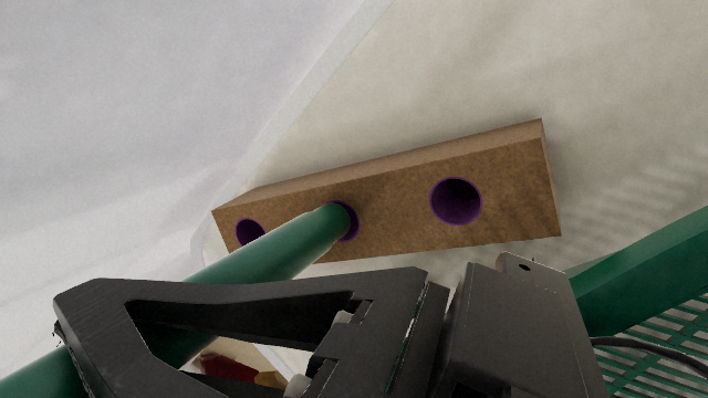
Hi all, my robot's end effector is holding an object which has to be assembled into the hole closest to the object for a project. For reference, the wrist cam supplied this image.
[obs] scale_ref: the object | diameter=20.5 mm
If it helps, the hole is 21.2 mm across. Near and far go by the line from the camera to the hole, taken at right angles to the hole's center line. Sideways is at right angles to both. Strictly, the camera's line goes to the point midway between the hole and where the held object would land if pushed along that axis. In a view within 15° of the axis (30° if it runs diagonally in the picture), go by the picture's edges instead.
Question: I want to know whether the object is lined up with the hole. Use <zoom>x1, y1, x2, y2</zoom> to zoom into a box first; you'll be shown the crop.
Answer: <zoom>230, 190, 380, 340</zoom>
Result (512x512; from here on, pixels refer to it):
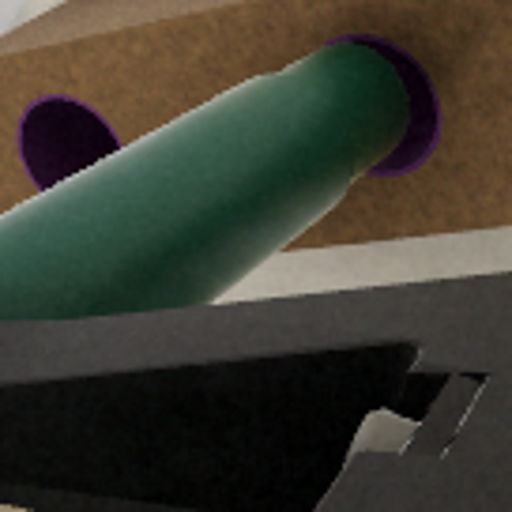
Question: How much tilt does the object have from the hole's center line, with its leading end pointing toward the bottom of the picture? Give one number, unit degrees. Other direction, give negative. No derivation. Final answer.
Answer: 4
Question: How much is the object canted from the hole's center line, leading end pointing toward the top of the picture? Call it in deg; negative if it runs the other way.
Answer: -4
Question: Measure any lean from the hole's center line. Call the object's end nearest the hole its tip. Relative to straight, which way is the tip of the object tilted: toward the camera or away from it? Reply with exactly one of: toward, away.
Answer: away
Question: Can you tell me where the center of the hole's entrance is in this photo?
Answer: [370, 106]
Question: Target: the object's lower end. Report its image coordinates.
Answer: [353, 102]
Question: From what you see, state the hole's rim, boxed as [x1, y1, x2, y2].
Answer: [307, 39, 436, 171]
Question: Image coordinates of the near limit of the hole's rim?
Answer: [415, 66]
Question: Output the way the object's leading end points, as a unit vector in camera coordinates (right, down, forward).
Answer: [0.40, -0.25, 0.88]
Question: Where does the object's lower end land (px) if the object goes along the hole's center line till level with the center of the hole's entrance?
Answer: [362, 93]
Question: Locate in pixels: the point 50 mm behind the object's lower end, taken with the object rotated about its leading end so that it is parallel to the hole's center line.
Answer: [161, 271]
